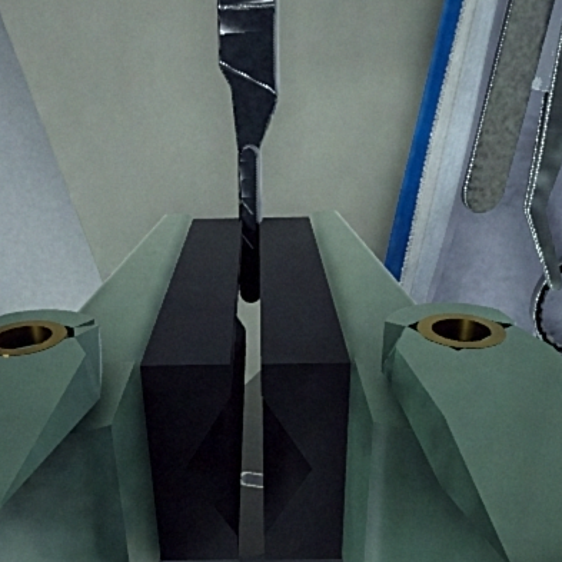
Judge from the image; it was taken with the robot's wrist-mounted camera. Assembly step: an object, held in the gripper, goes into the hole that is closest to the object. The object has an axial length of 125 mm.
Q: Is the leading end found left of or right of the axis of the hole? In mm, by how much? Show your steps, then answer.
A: Leading end at (251, 303), hole at (256, 480)
Gap along the axis ≈ 34.4 mm
Pushed straight in, it lands at (231, 487)
Its miss has a component of 24.1 px left
Scale that way ≈ 5.68 px/mm
Offset = 24.1 / 5.68 = 4.2 mm
Answer: 4.2 mm left
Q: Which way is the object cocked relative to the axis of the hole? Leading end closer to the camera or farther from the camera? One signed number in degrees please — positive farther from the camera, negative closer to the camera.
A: -15
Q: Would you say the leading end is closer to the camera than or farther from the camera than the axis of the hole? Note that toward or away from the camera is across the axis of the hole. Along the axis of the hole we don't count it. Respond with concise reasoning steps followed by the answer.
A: Leading end at (251, 303), hole at (256, 480)
Gap along the axis ≈ 34.4 mm
Pushed straight in, it lands at (231, 487)
Its miss has a component of 9.9 px closer to the camera
Scale that way ≈ 3.45 px/mm
Offset = 9.9 / 3.45 = 2.9 mm
Answer: Closer
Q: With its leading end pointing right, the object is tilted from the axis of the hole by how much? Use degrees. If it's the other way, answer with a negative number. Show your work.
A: Leading end at (251, 303)
30 mm back along its center line: (248, 94)
If it were straight, that would be at (273, 92)
The difference has a component of 26.9 px left
At about 7.24 px/mm, that's 26.9 / 7.24 = 3.7 mm
Its rear end leans asin(3.7 / 30) = 7° that way, so its leading end points right
Answer: 7
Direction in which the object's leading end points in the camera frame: [0.01, 0.98, 0.18]
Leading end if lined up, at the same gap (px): (279, 299)
